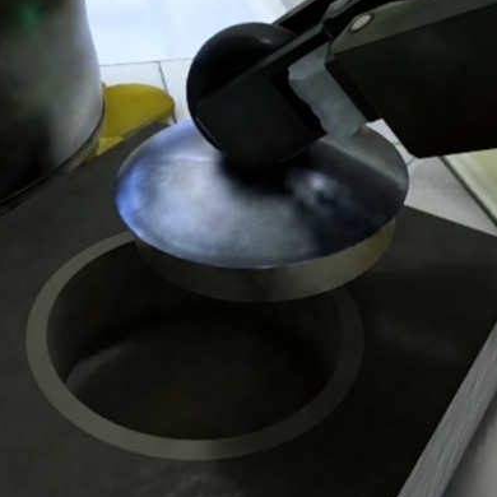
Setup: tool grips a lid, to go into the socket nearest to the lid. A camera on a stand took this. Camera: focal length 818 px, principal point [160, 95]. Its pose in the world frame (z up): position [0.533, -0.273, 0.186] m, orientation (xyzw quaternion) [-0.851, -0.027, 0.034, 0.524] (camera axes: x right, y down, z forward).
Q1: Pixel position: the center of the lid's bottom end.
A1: [260, 214]
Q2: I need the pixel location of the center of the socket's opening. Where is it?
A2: [193, 319]
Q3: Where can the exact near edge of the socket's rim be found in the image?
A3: [185, 440]
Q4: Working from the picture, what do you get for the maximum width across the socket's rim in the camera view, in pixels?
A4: 297 px
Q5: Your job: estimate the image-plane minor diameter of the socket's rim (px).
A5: 207 px
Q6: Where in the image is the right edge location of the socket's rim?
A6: [342, 323]
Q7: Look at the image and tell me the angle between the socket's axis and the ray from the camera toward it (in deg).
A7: 48°
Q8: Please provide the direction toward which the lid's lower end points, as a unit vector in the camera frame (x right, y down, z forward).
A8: [0.12, 0.89, 0.44]
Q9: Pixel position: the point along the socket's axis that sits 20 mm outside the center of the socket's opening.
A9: [192, 257]
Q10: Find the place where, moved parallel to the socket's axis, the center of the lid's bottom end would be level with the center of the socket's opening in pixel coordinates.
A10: [259, 277]
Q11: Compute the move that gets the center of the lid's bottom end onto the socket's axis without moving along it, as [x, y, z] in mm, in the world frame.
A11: [-17.3, -17.4, 0.0]
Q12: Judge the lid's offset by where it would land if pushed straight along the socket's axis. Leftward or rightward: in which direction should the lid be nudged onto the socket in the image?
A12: Leftward
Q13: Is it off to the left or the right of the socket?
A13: right
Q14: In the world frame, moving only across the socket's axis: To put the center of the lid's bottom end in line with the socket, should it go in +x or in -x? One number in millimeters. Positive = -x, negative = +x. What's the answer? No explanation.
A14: 17.3
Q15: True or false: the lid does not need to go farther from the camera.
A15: True
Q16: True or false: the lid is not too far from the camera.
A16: False
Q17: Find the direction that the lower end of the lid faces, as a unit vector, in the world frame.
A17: [0.09, 0.00, -1.00]
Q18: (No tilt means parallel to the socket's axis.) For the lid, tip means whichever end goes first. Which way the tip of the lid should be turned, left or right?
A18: It should be turned to the left.
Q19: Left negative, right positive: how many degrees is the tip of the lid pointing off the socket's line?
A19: 5°
